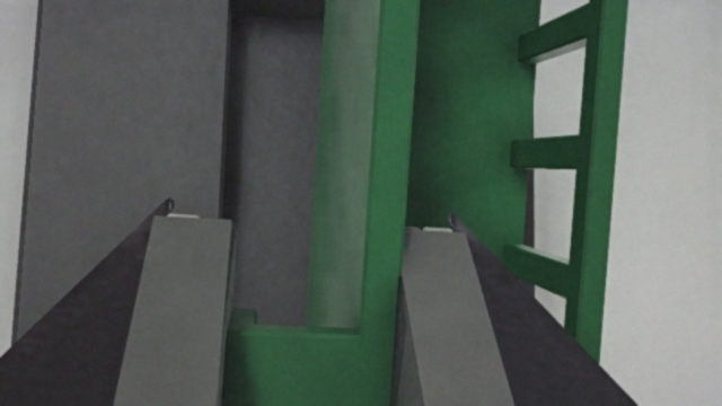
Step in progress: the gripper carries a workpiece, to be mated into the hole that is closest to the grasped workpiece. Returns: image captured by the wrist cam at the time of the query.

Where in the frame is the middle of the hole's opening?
(324, 187)
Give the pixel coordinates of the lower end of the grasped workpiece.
(421, 148)
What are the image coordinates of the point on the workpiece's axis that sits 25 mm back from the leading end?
(469, 144)
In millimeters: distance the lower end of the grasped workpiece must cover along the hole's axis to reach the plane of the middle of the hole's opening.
Hard to tell when looking along the axis: probably 18 to 33 mm. A look from the side would help.
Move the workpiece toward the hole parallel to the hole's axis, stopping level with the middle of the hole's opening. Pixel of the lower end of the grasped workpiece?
(392, 176)
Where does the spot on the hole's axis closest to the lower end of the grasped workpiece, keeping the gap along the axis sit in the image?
(338, 160)
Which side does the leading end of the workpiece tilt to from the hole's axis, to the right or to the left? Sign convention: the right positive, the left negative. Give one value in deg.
-1
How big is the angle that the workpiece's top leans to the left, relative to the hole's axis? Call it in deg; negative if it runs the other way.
-1
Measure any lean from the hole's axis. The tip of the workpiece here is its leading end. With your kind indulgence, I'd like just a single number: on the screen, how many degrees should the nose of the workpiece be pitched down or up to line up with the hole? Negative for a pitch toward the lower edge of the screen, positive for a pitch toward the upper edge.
-10°
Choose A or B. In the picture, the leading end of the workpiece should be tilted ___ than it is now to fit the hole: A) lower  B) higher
A
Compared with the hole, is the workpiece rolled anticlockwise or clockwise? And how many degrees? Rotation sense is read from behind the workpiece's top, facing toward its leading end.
1° clockwise
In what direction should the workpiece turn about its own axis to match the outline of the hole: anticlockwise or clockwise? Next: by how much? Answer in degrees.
1° anticlockwise
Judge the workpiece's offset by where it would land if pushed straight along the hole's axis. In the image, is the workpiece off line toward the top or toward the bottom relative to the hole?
Toward the top
